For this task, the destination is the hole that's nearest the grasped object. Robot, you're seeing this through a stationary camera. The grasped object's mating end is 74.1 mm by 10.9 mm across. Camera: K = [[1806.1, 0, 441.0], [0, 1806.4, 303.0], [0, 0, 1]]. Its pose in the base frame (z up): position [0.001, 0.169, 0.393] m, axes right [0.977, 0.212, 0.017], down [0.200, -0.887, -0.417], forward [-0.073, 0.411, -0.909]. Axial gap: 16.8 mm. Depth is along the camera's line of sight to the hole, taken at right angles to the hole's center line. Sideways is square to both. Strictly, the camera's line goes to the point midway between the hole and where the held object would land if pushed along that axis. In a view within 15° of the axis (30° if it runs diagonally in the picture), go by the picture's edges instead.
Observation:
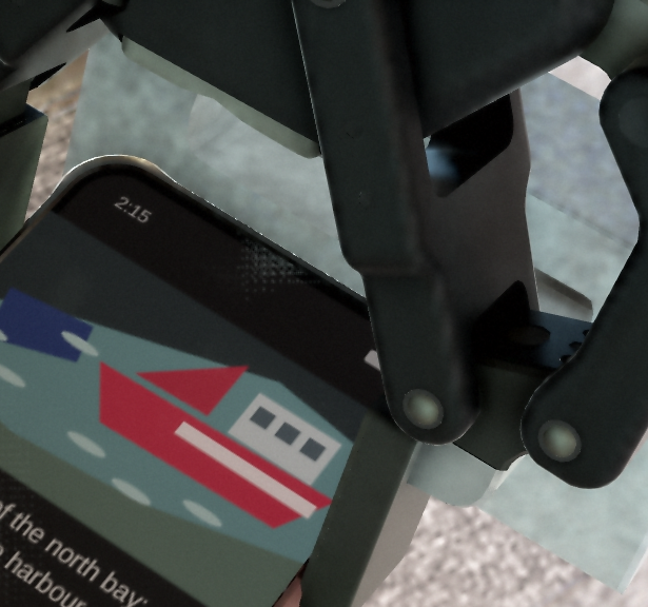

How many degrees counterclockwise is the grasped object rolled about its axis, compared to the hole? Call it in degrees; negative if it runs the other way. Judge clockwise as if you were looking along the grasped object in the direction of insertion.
-1
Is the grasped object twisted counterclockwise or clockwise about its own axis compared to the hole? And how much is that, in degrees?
1 deg clockwise
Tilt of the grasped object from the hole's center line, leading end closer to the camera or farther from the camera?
closer
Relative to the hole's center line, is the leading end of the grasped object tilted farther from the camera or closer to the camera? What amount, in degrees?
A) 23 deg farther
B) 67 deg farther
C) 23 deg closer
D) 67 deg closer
C
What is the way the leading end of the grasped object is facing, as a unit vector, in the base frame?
[0.35, 0.93, -0.13]
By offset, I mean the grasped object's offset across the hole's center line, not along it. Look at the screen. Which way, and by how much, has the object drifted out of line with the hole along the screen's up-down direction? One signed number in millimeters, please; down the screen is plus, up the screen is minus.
-5.9 mm
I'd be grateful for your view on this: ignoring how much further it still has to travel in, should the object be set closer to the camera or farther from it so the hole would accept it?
closer
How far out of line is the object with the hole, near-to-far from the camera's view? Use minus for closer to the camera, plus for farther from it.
+5.4 mm
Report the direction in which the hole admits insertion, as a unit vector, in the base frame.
[0.29, 0.80, -0.52]
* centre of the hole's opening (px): (382, 223)
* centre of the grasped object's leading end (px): (288, 254)
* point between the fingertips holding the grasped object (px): (130, 481)
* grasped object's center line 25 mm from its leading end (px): (194, 365)
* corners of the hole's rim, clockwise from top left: (199, 77), (601, 304), (569, 373), (181, 149)
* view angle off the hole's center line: 38 deg
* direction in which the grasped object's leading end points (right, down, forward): [0.54, -0.70, 0.47]
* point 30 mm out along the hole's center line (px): (290, 302)
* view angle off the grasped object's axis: 64 deg
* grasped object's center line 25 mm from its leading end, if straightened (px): (203, 323)
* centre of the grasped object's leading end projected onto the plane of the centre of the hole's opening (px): (339, 212)
